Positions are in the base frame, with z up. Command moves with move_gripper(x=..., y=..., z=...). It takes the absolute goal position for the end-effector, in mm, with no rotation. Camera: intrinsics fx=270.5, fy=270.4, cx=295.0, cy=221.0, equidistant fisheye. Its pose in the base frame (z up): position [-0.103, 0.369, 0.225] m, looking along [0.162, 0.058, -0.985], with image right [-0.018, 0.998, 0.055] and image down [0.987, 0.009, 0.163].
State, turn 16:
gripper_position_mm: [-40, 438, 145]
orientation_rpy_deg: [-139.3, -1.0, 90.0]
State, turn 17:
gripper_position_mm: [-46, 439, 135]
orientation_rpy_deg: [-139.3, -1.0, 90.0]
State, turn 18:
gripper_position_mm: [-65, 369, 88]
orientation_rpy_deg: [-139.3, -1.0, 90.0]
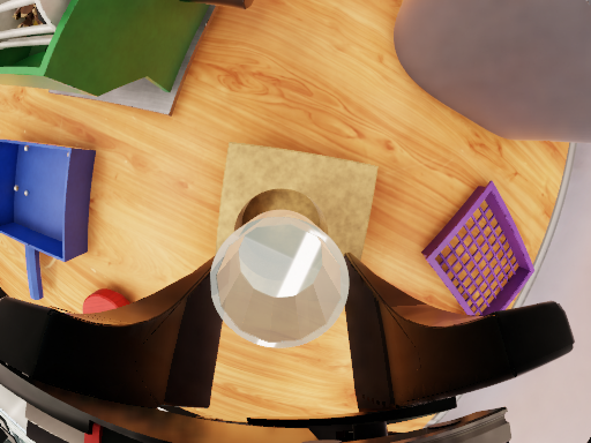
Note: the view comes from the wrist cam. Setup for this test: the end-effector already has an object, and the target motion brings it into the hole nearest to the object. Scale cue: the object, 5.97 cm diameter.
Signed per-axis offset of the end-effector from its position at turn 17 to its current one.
[-19, -70, -47]

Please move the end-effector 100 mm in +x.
move_gripper(x=35, y=369, z=88)

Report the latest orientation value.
[-139.3, -1.0, 90.0]
